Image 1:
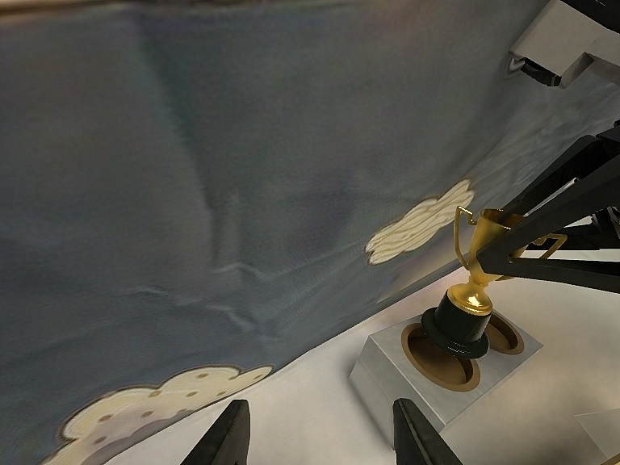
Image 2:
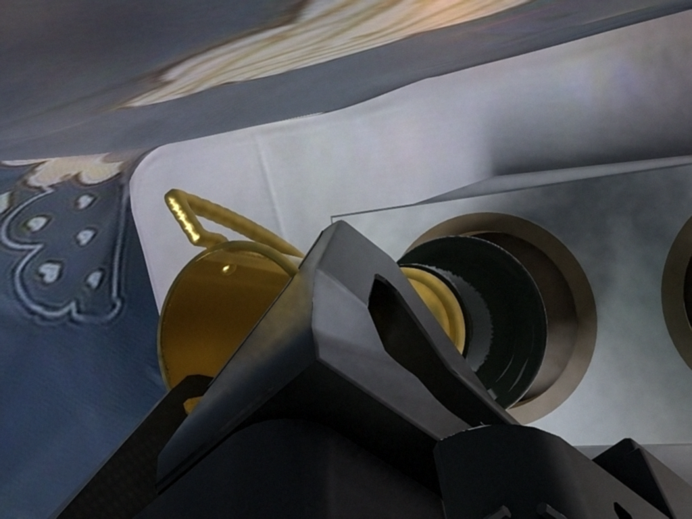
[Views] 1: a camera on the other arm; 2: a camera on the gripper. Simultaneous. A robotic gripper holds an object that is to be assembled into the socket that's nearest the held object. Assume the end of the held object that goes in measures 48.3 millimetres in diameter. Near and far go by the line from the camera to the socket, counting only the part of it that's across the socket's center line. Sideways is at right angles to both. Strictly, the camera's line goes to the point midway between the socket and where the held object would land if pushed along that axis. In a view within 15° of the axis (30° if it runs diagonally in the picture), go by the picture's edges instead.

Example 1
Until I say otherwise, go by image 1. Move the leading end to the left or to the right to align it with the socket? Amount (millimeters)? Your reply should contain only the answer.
right, 0.2 mm
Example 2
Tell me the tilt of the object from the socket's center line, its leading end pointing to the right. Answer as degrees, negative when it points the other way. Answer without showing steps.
5
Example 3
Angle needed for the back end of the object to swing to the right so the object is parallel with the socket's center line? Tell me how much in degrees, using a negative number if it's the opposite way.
5
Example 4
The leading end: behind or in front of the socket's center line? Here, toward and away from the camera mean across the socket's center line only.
in front
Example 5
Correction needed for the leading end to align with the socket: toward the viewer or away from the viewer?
away
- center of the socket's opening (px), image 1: (439, 353)
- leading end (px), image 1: (453, 331)
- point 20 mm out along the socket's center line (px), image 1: (450, 336)
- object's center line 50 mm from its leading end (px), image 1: (479, 279)
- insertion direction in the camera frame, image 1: [-0.21, 0.85, 0.48]
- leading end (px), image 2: (455, 328)
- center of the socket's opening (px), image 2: (484, 320)
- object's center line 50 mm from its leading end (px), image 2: (366, 333)
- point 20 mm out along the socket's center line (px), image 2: (466, 326)
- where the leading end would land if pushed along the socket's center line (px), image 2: (479, 321)
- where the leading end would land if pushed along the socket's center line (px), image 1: (438, 353)
